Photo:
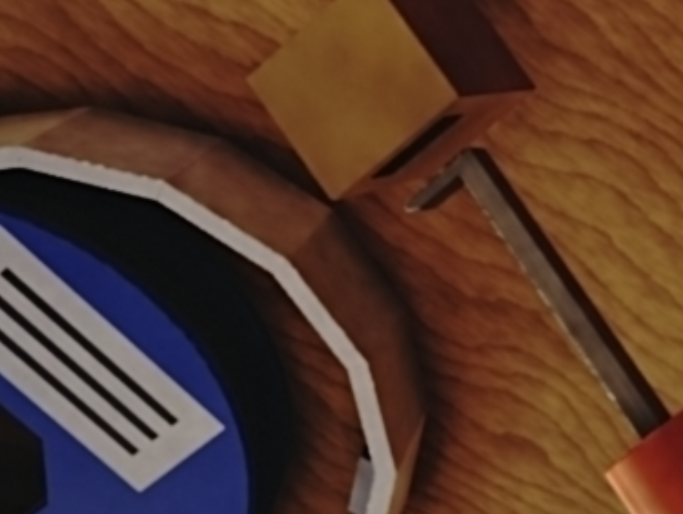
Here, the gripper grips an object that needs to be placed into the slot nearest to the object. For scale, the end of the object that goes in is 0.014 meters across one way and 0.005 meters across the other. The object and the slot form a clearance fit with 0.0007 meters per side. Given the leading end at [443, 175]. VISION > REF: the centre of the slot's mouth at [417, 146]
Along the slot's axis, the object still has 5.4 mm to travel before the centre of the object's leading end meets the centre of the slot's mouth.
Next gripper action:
Swing the object's tail end 8° to the far side, pivoting on its leading end. Twist it 3° counterclockwise, as seen from its tail end. Shift the object 1 mm left and 3 mm to the near side. Then push it straight in.

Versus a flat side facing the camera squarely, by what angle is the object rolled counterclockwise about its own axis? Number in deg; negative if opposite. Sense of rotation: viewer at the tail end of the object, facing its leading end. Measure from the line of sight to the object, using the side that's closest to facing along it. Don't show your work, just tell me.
23

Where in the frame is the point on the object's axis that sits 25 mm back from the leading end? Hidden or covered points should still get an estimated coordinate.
[533, 307]

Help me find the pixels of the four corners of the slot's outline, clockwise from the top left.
[369, 179], [444, 116], [464, 114], [392, 173]

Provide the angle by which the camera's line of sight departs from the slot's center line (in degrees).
77

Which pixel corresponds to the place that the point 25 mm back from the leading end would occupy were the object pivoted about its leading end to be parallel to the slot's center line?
[538, 307]

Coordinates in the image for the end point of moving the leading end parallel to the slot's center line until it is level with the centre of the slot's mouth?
[423, 147]
